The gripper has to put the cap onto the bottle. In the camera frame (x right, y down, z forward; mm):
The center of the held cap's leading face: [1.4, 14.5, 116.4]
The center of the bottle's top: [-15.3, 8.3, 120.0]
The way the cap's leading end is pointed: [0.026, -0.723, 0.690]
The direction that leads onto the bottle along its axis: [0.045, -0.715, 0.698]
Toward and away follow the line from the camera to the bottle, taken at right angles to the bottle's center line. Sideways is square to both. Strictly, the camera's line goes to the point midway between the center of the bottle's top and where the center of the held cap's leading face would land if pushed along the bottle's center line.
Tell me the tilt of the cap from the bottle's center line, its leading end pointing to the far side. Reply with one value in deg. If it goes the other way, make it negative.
-1
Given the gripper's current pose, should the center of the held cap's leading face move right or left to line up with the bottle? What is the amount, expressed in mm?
17.0 mm left
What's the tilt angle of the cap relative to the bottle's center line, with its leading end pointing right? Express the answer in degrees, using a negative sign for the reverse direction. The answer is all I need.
-1
